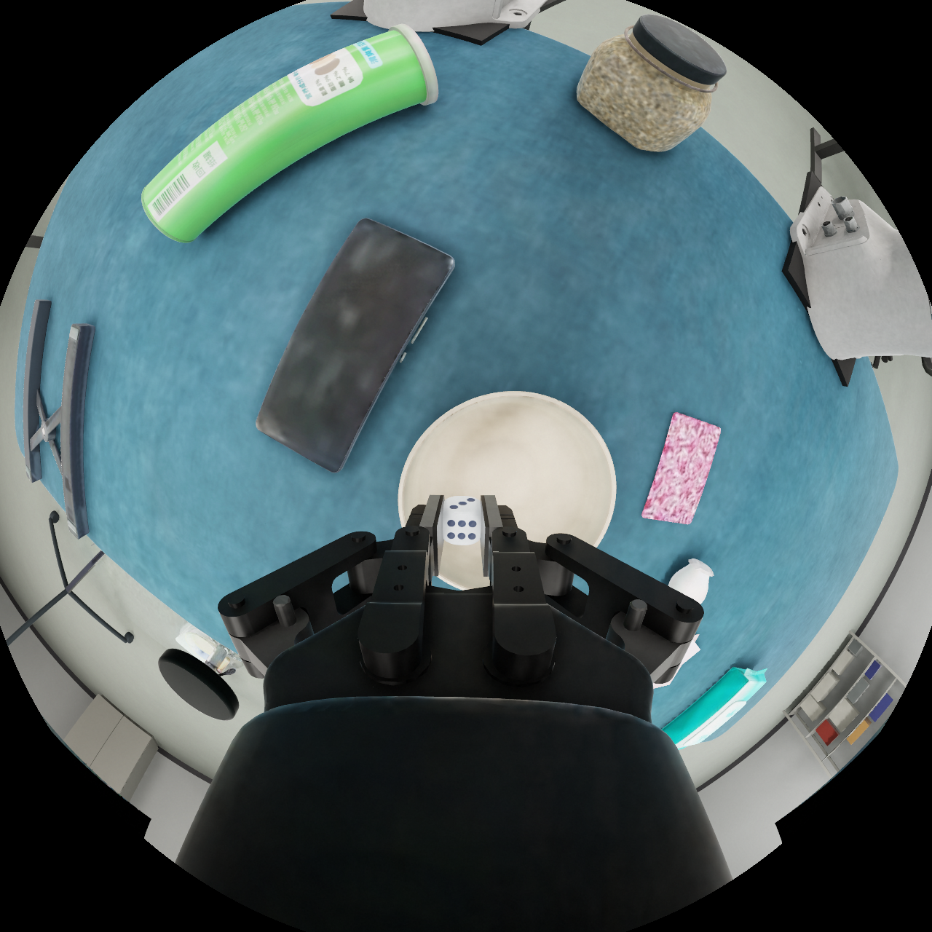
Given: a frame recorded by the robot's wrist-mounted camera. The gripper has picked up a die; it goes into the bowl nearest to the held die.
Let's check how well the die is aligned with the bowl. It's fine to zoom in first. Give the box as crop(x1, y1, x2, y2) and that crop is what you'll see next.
crop(250, 240, 710, 700)
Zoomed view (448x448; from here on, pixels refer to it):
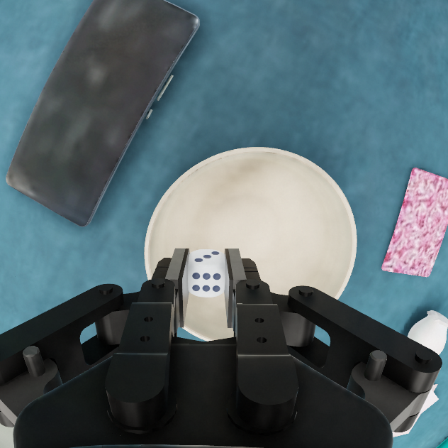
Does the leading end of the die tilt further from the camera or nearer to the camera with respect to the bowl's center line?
nearer
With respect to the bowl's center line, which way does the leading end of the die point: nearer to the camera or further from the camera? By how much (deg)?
nearer, 5°
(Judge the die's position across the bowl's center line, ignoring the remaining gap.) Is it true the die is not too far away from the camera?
Yes
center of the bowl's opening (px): (255, 260)
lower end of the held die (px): (206, 263)
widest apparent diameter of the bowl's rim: 207 px
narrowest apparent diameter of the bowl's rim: 189 px
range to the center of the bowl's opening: 17.4 cm
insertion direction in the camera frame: [-0.03, -0.28, 0.96]
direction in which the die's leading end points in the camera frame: [-0.02, -0.36, 0.93]
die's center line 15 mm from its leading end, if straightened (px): (207, 276)
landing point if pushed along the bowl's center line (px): (206, 260)
